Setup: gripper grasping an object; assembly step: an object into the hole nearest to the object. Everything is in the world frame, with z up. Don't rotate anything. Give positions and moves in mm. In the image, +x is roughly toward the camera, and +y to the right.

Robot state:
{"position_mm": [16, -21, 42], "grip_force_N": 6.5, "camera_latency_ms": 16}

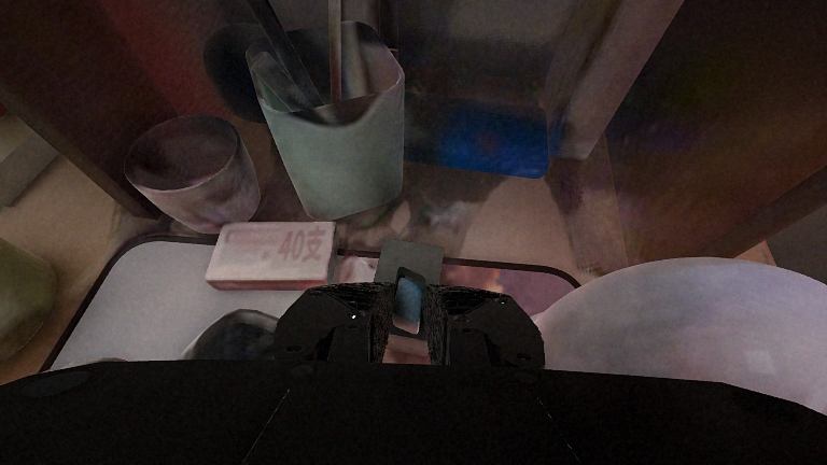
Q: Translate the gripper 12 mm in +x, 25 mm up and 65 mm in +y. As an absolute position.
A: [28, 44, 67]
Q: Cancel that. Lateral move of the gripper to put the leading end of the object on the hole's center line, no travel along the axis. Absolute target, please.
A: [2, -22, 42]
